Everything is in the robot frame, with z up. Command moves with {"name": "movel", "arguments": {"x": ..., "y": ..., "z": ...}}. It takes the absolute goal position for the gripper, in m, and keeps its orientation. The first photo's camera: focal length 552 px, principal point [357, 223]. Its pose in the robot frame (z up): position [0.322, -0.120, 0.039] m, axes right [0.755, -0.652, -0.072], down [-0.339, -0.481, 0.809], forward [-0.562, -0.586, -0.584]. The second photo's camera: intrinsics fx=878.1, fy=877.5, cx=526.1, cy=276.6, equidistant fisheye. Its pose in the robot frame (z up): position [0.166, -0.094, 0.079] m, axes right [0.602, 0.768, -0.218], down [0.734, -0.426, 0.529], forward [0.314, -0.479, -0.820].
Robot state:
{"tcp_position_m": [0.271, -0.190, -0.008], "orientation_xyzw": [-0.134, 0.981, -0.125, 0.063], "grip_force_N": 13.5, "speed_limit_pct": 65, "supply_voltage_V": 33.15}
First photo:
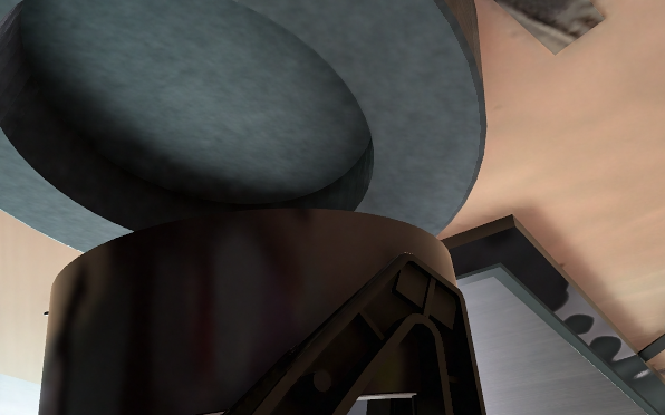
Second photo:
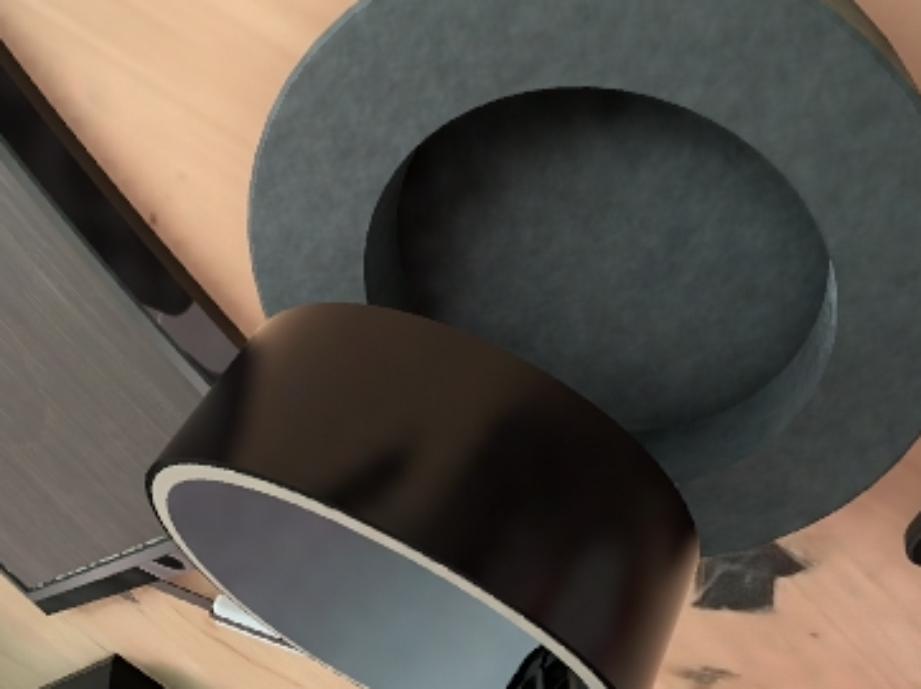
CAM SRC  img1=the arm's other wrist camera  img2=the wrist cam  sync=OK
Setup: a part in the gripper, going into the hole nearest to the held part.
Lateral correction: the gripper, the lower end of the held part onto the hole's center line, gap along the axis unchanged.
{"name": "movel", "arguments": {"x": 0.267, "y": -0.164, "z": -0.008}}
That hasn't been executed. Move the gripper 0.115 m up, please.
{"name": "movel", "arguments": {"x": 0.271, "y": -0.190, "z": 0.107}}
